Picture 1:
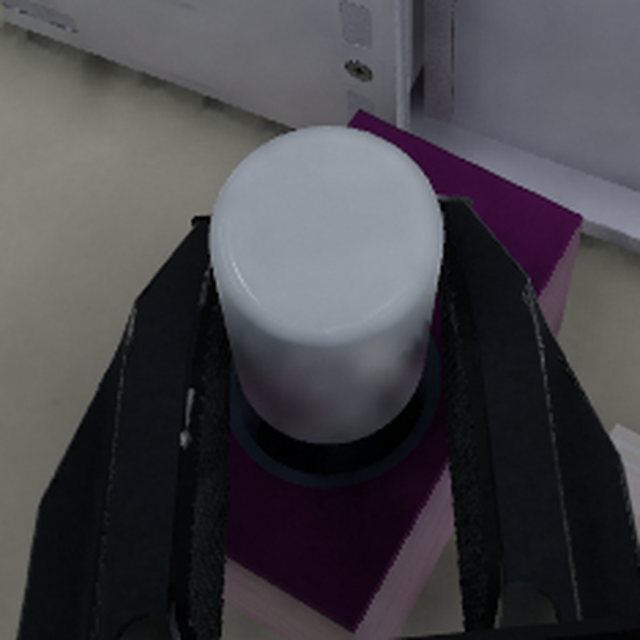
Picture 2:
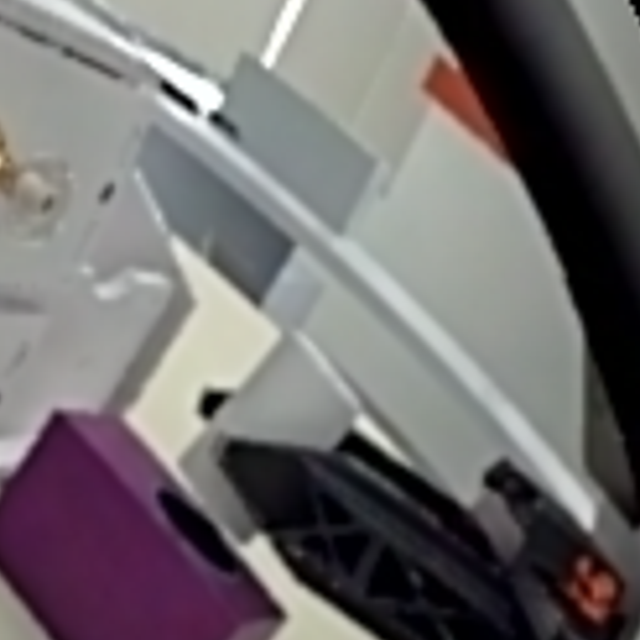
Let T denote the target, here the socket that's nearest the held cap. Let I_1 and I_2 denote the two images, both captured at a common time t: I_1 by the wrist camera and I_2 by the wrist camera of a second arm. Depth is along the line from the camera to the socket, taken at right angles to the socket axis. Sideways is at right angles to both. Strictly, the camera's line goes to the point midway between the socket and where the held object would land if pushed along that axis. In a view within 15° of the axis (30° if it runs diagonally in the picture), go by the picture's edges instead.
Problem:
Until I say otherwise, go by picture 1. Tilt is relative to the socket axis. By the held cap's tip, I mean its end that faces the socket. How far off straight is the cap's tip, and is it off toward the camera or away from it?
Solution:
7°, away from the camera
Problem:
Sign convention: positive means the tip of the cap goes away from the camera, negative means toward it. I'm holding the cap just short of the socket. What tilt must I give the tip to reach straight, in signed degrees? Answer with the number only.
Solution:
-7
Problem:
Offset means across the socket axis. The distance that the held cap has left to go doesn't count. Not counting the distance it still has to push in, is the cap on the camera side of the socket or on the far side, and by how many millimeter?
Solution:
On the far side, 0.9 mm.
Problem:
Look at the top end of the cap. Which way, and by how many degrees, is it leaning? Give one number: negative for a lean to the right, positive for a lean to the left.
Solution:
-2°
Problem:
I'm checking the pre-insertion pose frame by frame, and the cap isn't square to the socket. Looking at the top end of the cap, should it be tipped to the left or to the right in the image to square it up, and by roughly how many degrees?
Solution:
To the left, about 2°
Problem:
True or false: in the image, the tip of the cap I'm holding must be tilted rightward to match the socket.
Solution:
True
